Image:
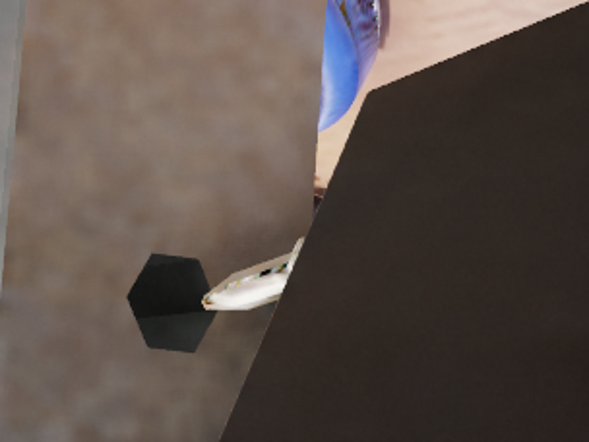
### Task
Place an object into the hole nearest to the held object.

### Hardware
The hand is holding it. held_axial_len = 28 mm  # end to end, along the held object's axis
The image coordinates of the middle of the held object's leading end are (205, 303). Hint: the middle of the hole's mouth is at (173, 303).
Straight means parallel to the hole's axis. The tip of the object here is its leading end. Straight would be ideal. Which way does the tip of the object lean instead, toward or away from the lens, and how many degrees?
Toward the lens, 19.5°
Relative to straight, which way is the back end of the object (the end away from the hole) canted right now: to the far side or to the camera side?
Far side
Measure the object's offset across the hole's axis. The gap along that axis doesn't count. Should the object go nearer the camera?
Yes
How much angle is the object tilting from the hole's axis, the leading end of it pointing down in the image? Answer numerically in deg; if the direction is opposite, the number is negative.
+10.0
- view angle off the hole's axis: 27.8°
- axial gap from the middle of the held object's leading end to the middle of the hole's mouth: 3 mm
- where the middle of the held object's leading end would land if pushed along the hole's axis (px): (185, 306)
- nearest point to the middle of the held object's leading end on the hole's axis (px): (192, 300)
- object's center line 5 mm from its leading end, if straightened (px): (240, 299)
